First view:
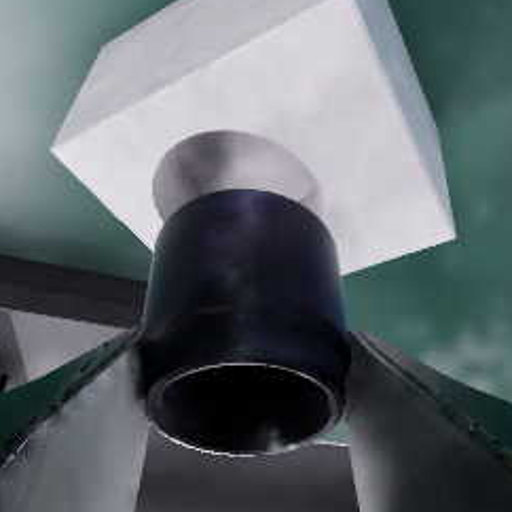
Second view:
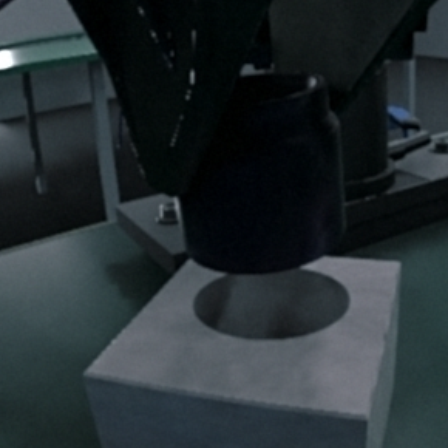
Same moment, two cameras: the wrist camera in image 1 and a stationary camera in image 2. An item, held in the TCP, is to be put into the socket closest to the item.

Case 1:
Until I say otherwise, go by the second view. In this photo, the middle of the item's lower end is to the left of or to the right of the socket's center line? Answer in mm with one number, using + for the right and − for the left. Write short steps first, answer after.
Leading end at [264, 237], socket at [271, 299]
Gap along the axis ≈ 19.6 mm
Pushed straight in, it lands at [268, 309]
Its miss has a component of 2.9 px to the left
Scale that way ≈ 3.94 px/mm
Offset = 2.9 / 3.94 = 0.7 mm
So: -0.7
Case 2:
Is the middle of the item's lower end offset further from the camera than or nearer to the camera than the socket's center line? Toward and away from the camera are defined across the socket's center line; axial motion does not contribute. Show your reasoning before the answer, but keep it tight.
The second view: leading end at [264, 237], socket at [271, 299]
The first view: leading end at [247, 259], socket at [239, 207]
Let g be the gap along the axis, d the offset away from the second view's camera, and s the offset to the right in the second view
s ≈ -0.7 mm
In the second view it looks 14.7 mm out along the axis: 0.88 g + 0.48 d = 14.7
In the first view it looks 3.4 mm across the axis (right is positive): -0.53 d - 0.85 s = 3.4
Solving: g = 19.6 mm, d = -5.3 mm
So: Nearer
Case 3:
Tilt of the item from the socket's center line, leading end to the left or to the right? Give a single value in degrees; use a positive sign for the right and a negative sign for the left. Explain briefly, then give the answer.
Leading end at [264, 237]
30 mm back along its center line: [247, 114]
If it were straight, that would be at [257, 111]
The difference has a component of 10.0 px to the left
At about 4.57 px/mm, that's 10.0 / 4.57 = 2.2 mm
Its rear end leans asin(2.2 / 30) = 4° that way, so its leading end points to the right
So: 4
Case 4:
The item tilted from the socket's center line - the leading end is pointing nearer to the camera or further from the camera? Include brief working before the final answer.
If it were straight, the item would be seen about 67° from end-on
It's seen about 63° from end-on
Its rear end leans 67 - 63 = 4° nearer to the camera, so its leading end points further from the camera
So: Further
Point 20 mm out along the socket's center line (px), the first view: [229, 271]
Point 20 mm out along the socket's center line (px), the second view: [267, 227]
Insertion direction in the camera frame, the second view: [0.05, 0.93, 0.36]
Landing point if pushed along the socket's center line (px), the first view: [256, 197]
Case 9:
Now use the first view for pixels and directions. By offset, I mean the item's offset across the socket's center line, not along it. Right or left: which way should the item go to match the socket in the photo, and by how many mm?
Left, 3.5 mm
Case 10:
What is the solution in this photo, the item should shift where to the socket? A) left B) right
A
